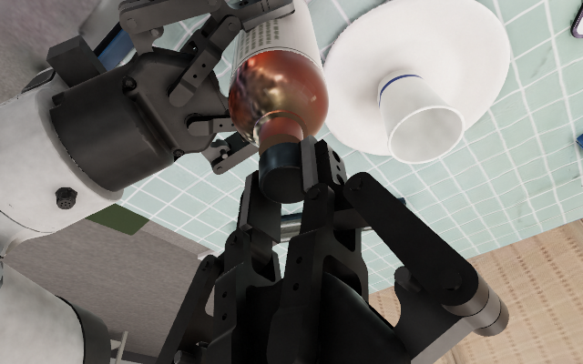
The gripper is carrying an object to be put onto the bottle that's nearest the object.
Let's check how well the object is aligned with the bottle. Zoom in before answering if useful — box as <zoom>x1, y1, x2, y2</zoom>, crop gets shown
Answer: <zoom>240, 100, 350, 210</zoom>
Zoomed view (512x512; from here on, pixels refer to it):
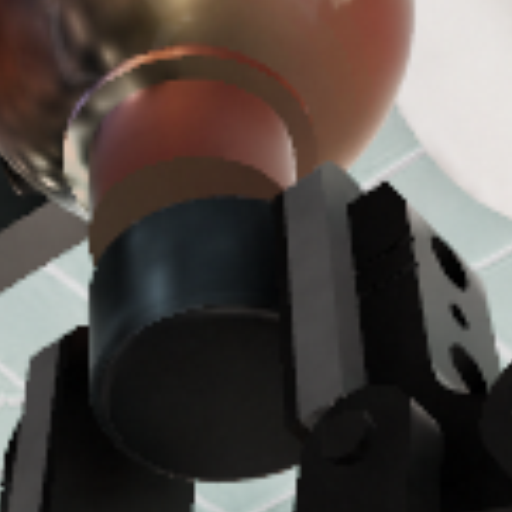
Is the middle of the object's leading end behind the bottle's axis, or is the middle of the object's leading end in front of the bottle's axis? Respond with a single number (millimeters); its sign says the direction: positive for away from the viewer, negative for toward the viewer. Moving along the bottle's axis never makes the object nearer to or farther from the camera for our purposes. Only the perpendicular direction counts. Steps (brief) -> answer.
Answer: Leading end at (221,295), bottle at (195,240)
Gap along the axis ≈ 6.5 mm
Pushed straight on, it lands at (218,257)
Its miss has a component of 18.4 px away from the viewer
Scale that way ≈ 6.29 px/mm
Offset = 18.4 / 6.29 = 2.9 mm
Answer: 2.9
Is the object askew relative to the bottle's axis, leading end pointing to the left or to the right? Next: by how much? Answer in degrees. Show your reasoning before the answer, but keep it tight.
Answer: Leading end at (221,295)
10 mm back along its center line: (226,359)
If it were straight, that would be at (226,359)
The difference has a component of 0.7 px to the right
At about 9.03 px/mm, that's 0.7 / 9.03 = 0.1 mm
Its back end leans asin(0.1 / 10) = 1° that way, so its leading end points to the left
Answer: 1 deg left
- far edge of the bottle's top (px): (200,316)
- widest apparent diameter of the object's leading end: 267 px
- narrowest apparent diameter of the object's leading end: 190 px
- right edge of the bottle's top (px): (303,233)
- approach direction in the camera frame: [-0.06, -0.74, 0.67]
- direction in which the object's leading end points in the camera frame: [-0.07, -0.74, 0.67]
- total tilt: 0 deg
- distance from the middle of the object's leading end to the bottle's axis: 3.9 mm
